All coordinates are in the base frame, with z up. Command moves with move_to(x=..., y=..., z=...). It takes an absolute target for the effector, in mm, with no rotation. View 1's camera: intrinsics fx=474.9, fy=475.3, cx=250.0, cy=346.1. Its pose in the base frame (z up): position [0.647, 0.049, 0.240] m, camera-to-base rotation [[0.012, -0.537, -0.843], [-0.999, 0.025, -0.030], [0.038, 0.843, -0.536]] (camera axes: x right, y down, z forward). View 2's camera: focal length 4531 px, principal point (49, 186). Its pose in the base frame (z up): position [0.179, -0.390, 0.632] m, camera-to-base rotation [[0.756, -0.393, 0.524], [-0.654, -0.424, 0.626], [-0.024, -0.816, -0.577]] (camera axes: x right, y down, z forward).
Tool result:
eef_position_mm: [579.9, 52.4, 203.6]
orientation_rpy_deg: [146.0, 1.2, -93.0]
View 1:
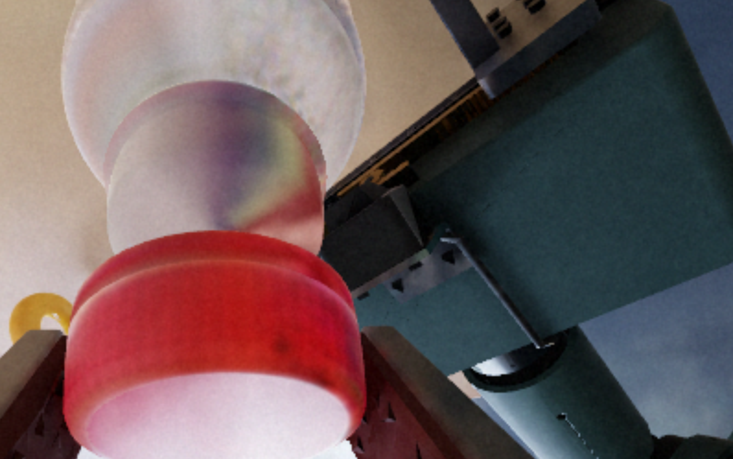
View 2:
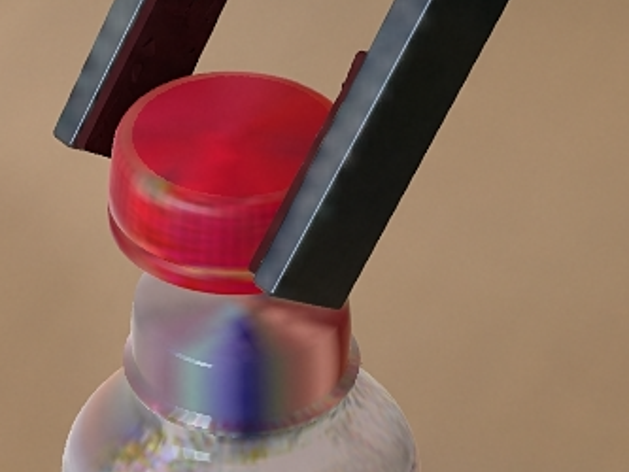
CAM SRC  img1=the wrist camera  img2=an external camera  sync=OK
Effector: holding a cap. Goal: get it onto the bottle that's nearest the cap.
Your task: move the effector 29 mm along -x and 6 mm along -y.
move_to(x=550.9, y=46.4, z=203.6)
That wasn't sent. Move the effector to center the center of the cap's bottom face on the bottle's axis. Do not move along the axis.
move_to(x=581.4, y=52.2, z=203.6)
